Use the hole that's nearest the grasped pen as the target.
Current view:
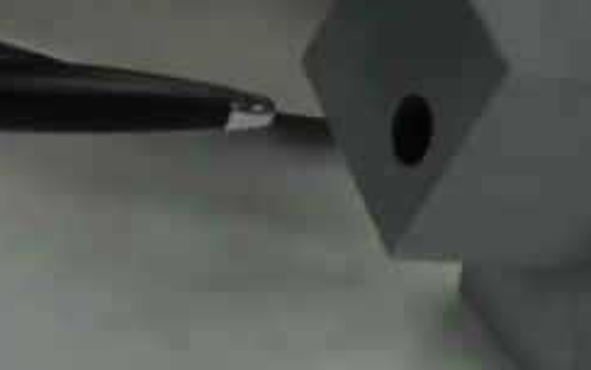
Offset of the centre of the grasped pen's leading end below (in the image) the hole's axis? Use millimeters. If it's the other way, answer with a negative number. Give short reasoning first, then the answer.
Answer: Leading end at (270, 111), hole at (411, 130)
Gap along the axis ≈ 22.8 mm
Pushed straight in, it lands at (418, 128)
Its miss has a component of 2.7 px toward the top of the picture
Scale that way ≈ 7.01 px/mm
Offset = 2.7 / 7.01 = 0.4 mm
=> -0.4

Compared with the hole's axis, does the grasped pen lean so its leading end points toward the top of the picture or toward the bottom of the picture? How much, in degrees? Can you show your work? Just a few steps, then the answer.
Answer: Leading end at (270, 111)
20 mm back along its center line: (117, 101)
If it were straight, that would be at (120, 94)
The difference has a component of 8.2 px toward the bottom of the picture
At about 8.16 px/mm, that's 8.2 / 8.16 = 1.0 mm
Its rear end leans asin(1.0 / 20) = 3° that way, so its leading end points toward the top of the picture
=> up, 3 degrees

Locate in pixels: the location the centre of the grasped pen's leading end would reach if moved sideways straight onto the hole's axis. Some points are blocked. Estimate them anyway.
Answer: (264, 113)
